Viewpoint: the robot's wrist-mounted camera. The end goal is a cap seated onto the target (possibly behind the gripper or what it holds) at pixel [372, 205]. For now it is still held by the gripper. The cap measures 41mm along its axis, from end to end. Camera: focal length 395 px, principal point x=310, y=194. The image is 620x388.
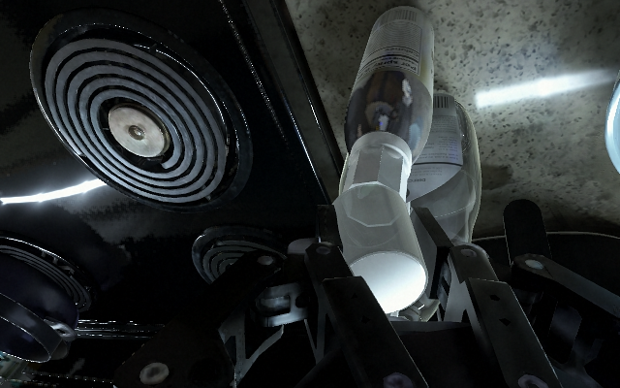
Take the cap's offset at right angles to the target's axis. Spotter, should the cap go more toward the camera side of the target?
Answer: No
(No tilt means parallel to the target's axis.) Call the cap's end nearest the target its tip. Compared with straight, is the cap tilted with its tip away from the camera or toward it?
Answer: It's tilted with its tip away from the camera.
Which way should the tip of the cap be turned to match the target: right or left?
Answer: Right
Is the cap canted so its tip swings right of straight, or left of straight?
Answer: Left
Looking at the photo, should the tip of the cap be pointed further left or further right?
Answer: It should be pointed further right.
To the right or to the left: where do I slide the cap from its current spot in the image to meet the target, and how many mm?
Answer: To the right, 1 mm
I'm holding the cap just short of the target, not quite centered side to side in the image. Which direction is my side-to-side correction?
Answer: Rightward.
